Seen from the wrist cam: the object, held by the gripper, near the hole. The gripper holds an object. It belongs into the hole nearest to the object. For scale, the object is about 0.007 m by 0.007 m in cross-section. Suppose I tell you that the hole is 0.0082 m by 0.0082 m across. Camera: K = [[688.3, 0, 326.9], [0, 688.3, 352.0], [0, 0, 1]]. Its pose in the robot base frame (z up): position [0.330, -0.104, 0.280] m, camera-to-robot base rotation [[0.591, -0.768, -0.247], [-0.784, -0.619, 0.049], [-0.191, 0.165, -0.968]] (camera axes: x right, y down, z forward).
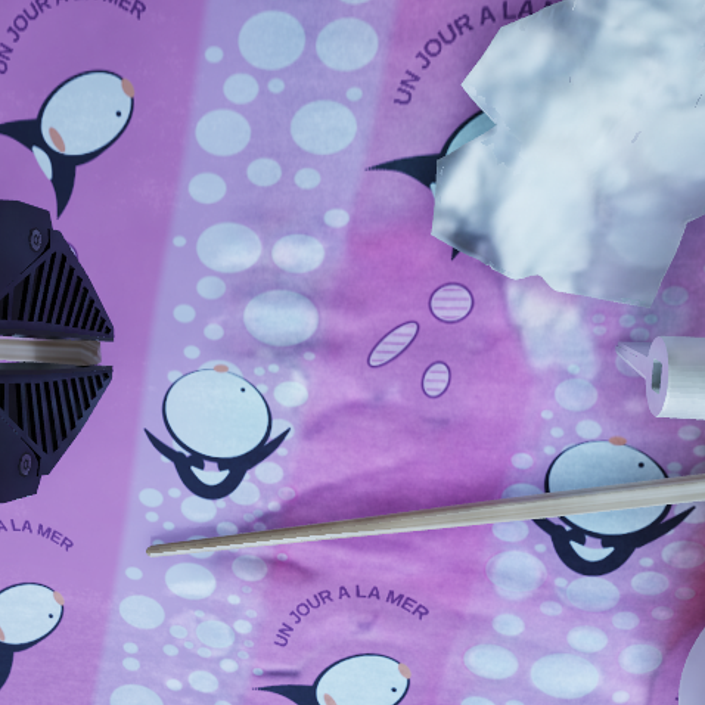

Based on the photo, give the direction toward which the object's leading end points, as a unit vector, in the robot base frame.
[0.60, -0.70, 0.38]
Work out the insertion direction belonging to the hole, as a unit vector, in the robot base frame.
[0.59, -0.81, 0.00]
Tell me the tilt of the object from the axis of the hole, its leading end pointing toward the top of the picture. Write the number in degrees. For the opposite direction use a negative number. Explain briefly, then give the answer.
Leading end at [95, 353]
30 mm back along its center line: [32, 349]
If it were straight, that would be at [1, 348]
The difference has a component of 0.3 px toward the top of the picture
At about 3.34 px/mm, that's 0.3 / 3.34 = 0.1 mm
Its tail end leans asin(0.1 / 30) = 0° that way
=> 0
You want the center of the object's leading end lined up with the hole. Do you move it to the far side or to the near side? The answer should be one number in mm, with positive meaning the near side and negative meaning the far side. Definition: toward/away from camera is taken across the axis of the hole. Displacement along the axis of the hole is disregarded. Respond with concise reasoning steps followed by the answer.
Leading end at [95, 353], hole at [656, 376]
Gap along the axis ≈ 150.9 mm
Pushed straight in, it lands at [667, 379]
Its miss has a component of 10.6 px to the near side
Scale that way ≈ 1.17 px/mm
Offset = 10.6 / 1.17 = 9.1 mm
=> -9.1
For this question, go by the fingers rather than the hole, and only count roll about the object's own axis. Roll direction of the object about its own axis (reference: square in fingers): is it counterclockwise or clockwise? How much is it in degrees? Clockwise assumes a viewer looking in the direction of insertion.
Unclear from this view: somewhere between 26 degrees clockwise and 3 degrees counterclockwise. A closer look or another angle would help.
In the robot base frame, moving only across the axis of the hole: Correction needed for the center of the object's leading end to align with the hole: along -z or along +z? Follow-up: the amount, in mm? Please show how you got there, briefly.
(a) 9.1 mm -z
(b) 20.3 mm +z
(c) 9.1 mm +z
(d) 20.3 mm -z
Move toward the bottom of the picture ≈ -0.8 mm, along [-0.79, -0.58, 0.19]
Move to the far side ≈ 9.1 mm, along [-0.15, -0.11, -0.98]
z: -0.8 × 0.19 + 9.1 × -0.98 = -9.1 mm
=> a
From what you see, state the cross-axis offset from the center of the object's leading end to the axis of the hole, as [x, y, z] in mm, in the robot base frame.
[-0.7, -0.5, -9.1]
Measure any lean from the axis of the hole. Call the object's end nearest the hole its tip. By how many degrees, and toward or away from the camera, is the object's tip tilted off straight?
23 degrees, toward the camera.
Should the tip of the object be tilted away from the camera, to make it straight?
Yes
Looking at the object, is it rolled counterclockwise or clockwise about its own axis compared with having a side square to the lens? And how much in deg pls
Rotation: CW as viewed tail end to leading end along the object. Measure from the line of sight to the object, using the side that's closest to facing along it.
Can't tell exactly from this view: probably between 29 degrees clockwise and 1 degree clockwise. A closer look or another angle would help.
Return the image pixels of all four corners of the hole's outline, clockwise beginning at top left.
[653, 357], [662, 363], [659, 395], [650, 388]
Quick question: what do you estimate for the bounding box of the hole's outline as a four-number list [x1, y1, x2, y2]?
[650, 357, 662, 395]
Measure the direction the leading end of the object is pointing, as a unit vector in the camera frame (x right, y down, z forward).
[0.83, 0.03, -0.55]
